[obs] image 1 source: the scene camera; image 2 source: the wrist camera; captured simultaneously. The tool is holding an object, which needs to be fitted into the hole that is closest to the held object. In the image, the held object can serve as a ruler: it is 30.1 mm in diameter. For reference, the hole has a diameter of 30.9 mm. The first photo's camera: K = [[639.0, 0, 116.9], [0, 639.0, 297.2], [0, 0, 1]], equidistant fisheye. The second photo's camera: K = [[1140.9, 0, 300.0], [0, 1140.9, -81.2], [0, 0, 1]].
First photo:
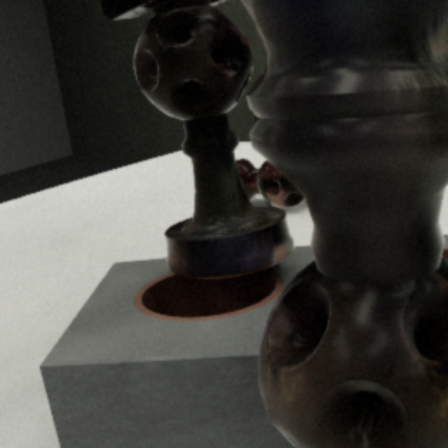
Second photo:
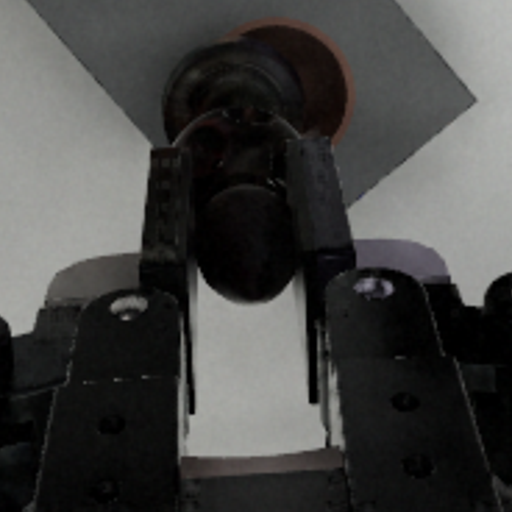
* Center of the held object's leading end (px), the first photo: (231, 258)
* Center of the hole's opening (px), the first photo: (208, 289)
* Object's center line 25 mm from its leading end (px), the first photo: (212, 153)
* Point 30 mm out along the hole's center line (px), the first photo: (189, 159)
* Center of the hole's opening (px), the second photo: (275, 96)
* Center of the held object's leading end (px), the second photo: (233, 104)
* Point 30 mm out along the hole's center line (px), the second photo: (281, 134)
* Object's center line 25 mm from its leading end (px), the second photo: (235, 144)
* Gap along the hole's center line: 4.4 mm
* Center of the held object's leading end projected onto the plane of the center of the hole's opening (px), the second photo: (233, 99)
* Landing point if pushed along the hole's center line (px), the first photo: (233, 276)

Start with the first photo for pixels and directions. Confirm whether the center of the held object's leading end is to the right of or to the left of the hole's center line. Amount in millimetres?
6.1 mm right

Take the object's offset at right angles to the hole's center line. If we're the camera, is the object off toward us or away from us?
away from us

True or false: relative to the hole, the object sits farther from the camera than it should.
True

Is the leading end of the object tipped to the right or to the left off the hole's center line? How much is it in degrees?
2.3 degrees right

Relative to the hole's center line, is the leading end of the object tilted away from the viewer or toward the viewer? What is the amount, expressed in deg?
1.9 degrees toward

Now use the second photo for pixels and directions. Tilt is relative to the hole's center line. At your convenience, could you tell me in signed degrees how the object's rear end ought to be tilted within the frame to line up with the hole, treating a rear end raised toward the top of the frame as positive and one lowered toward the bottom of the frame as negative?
+2.9°
